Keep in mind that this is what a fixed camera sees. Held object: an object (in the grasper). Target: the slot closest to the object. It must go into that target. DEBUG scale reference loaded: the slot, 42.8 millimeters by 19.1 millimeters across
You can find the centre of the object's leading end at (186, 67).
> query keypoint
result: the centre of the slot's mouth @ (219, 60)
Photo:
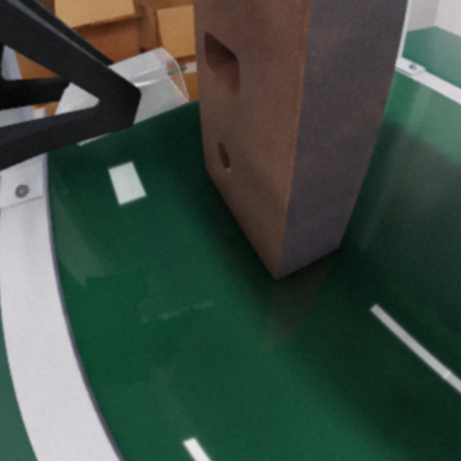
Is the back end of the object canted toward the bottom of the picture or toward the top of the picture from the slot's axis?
Down
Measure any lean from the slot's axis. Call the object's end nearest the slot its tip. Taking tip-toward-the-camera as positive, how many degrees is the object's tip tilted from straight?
3 degrees
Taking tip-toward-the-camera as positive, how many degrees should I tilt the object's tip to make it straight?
-3 degrees
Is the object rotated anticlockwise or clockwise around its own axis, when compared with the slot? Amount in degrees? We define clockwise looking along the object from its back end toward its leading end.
Anticlockwise, 10°
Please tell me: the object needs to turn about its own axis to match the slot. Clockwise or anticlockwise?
Clockwise
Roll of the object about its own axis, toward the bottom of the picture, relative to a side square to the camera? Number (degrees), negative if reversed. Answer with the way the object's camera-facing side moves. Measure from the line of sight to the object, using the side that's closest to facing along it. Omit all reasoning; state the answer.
16
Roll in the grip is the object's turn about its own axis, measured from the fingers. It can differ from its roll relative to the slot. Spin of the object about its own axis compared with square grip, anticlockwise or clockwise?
Anticlockwise
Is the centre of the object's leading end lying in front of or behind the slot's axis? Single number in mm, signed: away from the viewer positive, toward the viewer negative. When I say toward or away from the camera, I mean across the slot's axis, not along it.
-0.2
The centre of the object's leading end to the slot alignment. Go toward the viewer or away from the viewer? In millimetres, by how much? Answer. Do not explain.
Away, 0.2 mm
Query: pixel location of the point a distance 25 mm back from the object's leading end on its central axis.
(133, 86)
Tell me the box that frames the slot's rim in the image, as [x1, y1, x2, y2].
[204, 32, 239, 95]
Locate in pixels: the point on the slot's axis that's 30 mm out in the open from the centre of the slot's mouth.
(155, 73)
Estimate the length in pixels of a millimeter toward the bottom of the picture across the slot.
2.2
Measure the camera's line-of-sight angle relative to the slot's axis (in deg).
71°
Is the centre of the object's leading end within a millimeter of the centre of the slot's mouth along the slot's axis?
No
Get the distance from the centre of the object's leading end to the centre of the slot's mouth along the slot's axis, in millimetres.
16.0 mm
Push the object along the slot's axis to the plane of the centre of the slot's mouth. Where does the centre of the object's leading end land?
(220, 60)
